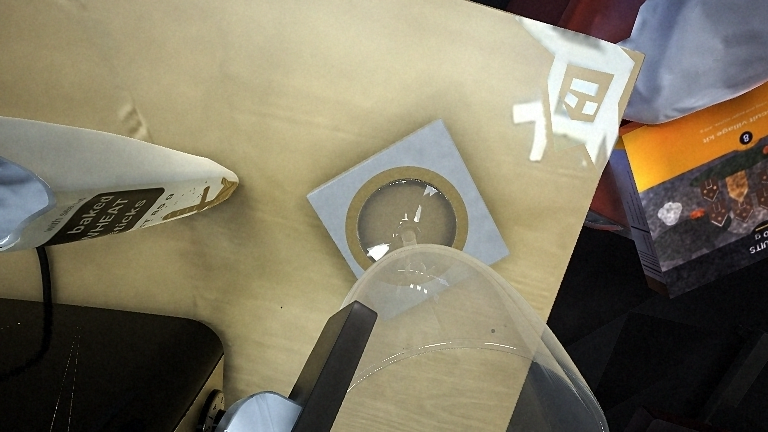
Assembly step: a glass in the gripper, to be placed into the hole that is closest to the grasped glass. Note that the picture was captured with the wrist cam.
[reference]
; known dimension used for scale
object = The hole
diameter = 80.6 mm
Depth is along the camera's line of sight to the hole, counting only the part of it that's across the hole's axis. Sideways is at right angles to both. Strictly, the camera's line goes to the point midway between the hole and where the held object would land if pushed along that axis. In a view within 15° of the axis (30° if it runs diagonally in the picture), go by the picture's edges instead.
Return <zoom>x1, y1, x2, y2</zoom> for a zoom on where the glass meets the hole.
<zoom>260, 62, 630, 432</zoom>
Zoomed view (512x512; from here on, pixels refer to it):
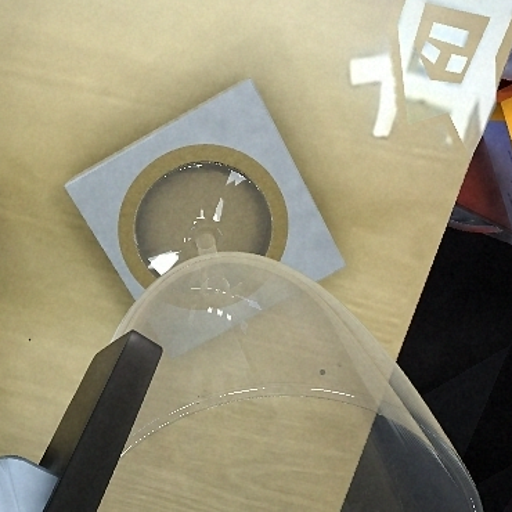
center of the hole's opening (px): (203, 230)
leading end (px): (203, 230)
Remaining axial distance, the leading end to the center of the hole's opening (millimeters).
Unclear at this size: probably 1 to 32 mm. A closer look would help.
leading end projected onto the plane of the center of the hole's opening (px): (202, 228)
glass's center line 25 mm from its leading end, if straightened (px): (208, 242)
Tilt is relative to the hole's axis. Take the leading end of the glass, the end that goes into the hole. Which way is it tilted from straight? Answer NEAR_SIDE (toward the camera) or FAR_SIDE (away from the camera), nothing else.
NEAR_SIDE
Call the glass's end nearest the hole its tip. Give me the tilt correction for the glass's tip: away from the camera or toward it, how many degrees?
Away from the camera, 2°
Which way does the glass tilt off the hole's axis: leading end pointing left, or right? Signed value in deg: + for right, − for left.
3
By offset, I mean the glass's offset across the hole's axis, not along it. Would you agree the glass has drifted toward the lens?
Yes
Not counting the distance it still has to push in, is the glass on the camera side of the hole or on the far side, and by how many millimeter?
On the camera side, 1.3 mm.
